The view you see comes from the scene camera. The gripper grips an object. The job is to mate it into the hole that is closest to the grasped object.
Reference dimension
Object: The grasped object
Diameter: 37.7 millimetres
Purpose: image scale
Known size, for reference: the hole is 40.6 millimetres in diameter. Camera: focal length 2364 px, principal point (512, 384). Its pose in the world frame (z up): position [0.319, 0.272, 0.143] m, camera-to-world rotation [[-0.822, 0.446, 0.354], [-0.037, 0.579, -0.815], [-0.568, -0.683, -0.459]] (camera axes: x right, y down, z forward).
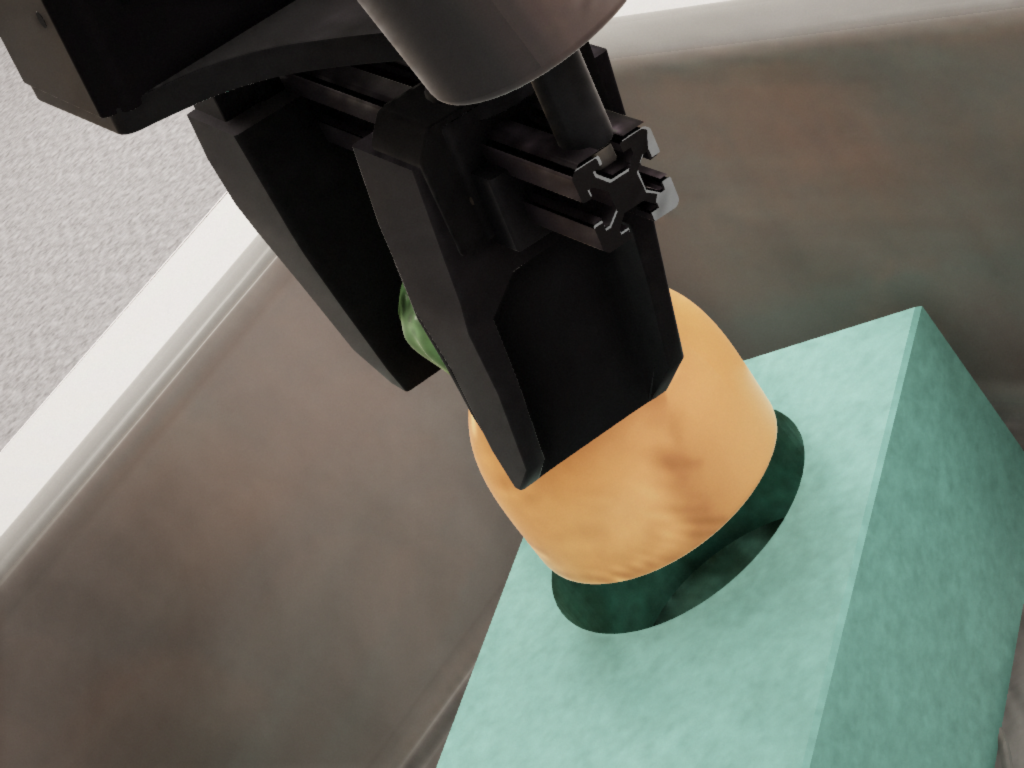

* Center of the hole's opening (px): (674, 516)
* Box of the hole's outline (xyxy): [551, 405, 804, 633]
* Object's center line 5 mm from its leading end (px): (636, 457)
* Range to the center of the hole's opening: 31.9 cm
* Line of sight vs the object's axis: 57°
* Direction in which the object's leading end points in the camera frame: [0.51, 0.71, 0.48]
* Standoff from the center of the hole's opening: 4.8 mm
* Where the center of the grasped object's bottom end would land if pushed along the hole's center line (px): (674, 507)
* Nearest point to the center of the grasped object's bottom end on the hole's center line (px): (655, 492)
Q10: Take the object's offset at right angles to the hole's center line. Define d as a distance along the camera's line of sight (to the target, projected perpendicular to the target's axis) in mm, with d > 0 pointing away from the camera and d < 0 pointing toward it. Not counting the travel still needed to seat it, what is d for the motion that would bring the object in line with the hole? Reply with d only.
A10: -1.9
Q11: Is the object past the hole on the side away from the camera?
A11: Yes
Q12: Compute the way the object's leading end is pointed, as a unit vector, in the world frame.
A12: [0.07, 0.00, -1.00]
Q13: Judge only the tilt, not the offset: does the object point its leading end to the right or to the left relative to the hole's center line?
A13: Left
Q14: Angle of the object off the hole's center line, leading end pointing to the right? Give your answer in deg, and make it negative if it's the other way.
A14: -4
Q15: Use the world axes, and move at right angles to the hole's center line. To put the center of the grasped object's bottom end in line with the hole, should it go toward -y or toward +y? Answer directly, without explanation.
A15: +y
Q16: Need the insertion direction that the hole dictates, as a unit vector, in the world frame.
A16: [0.00, 0.00, -1.00]
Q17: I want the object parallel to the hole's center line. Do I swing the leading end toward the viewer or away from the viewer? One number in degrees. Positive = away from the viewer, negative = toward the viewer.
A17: -1
